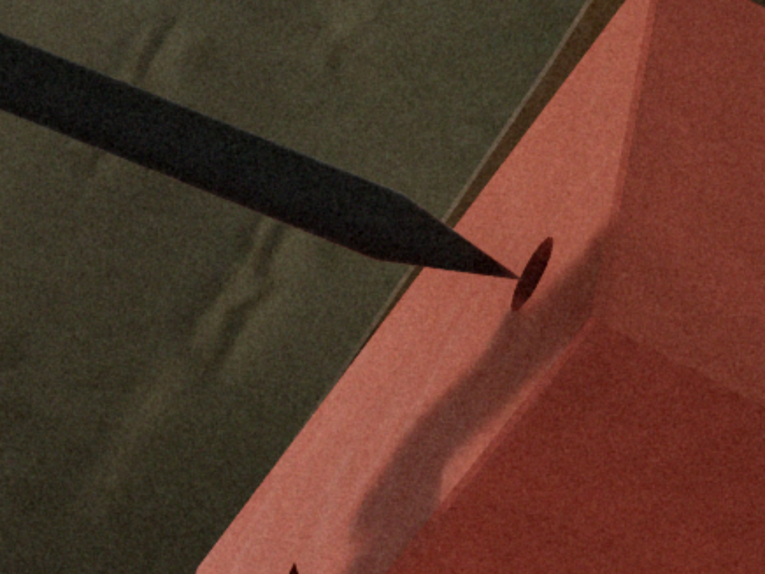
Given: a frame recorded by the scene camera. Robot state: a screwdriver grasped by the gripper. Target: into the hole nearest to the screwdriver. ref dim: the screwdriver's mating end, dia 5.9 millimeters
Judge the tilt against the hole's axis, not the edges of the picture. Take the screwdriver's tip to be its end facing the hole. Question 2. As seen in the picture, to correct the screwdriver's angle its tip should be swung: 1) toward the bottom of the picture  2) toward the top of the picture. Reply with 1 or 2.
1
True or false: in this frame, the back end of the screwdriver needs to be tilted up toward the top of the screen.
True
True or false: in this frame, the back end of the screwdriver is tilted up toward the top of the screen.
False
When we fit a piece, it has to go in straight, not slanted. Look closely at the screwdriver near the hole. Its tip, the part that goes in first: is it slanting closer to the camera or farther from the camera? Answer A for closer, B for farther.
A
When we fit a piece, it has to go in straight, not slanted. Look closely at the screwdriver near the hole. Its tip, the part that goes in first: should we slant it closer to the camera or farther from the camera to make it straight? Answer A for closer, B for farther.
B
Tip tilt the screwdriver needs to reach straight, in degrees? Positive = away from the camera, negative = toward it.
+8.3°
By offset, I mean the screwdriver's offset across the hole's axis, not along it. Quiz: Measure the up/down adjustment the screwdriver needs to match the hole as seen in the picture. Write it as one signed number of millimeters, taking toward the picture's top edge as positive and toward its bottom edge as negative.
+0.8 mm
